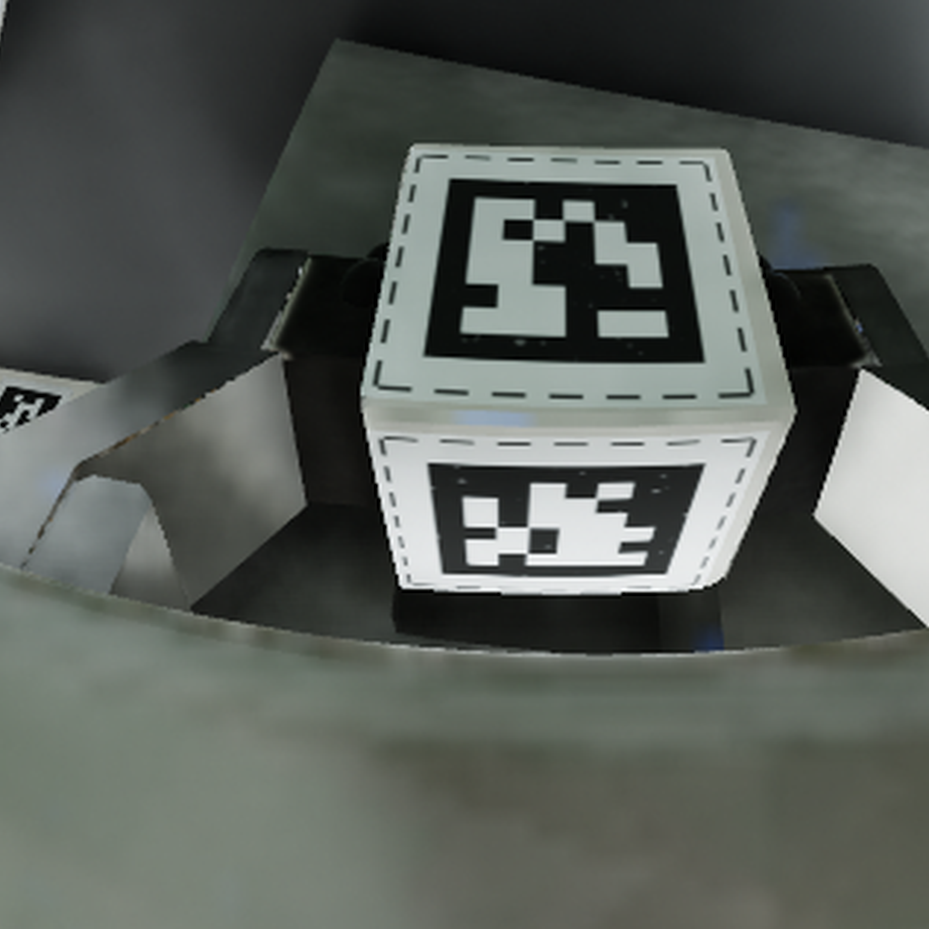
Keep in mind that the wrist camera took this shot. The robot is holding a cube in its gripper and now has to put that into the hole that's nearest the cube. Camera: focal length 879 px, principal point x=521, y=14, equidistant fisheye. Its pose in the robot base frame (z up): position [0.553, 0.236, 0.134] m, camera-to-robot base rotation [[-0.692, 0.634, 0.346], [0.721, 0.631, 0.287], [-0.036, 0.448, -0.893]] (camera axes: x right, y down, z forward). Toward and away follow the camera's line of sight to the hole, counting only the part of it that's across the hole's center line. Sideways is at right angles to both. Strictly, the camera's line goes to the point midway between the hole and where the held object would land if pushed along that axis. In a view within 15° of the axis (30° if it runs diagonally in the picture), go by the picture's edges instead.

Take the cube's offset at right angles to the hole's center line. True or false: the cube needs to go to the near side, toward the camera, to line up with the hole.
True
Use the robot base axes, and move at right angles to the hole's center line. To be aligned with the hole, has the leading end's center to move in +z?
Yes
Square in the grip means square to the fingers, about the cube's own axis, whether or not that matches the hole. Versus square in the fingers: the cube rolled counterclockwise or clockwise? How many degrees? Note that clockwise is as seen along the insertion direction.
1° counterclockwise
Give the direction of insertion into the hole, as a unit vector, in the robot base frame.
[0.84, 0.54, 0.00]
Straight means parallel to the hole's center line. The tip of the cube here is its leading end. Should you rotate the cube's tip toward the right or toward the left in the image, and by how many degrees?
Toward the left, 9°
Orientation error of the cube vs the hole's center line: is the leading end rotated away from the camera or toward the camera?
Away
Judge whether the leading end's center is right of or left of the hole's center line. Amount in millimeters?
3 mm left
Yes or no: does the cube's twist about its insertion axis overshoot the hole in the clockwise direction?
No
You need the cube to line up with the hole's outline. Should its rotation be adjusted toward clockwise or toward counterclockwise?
It should be adjusted toward clockwise.
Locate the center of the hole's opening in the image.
x=564, y=513
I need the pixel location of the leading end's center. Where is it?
x=558, y=462
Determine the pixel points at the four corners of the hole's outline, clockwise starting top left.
x=427, y=373, x=695, y=410, x=725, y=659, x=388, y=631
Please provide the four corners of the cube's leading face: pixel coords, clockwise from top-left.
x=423, y=345, x=688, y=348, x=723, y=590, x=394, y=590
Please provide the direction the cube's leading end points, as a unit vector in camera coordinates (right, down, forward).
[-0.02, 0.87, 0.49]
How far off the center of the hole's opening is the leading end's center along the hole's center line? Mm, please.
4 mm
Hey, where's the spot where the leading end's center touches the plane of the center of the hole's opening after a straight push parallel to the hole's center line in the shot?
x=549, y=482
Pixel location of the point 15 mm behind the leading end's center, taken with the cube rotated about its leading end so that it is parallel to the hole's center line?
x=596, y=372
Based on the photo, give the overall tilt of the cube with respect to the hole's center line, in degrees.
11
